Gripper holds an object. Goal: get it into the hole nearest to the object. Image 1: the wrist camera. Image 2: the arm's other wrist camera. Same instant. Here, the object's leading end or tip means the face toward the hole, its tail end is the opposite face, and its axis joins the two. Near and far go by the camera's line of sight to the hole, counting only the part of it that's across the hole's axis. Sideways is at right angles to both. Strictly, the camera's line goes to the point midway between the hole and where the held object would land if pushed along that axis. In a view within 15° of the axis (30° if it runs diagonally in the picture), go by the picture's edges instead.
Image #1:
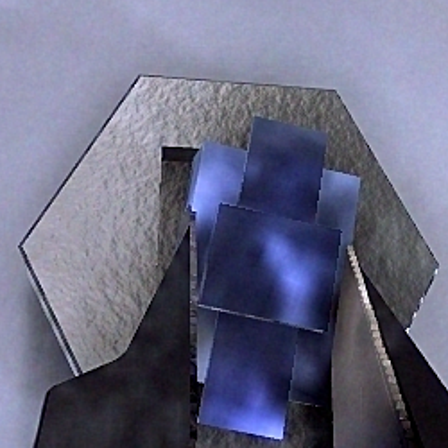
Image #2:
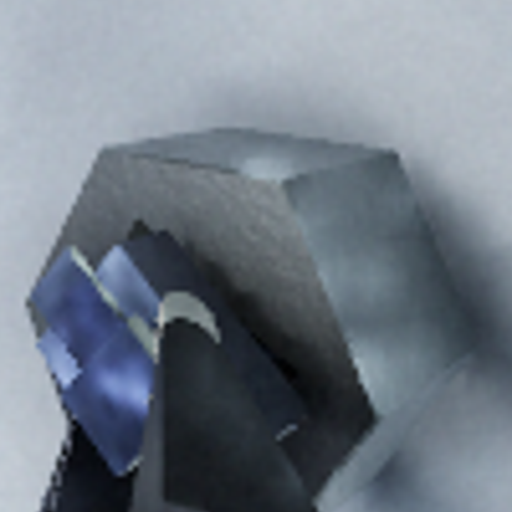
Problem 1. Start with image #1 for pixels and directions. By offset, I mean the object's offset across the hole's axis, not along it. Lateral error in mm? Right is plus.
1.0 mm
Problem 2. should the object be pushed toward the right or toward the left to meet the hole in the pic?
toward the left
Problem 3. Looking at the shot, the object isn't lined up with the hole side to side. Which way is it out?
Right
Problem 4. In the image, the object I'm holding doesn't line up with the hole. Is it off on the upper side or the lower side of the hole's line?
lower
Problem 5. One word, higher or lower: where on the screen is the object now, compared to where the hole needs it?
lower
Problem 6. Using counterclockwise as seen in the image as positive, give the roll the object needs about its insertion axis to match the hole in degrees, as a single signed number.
9
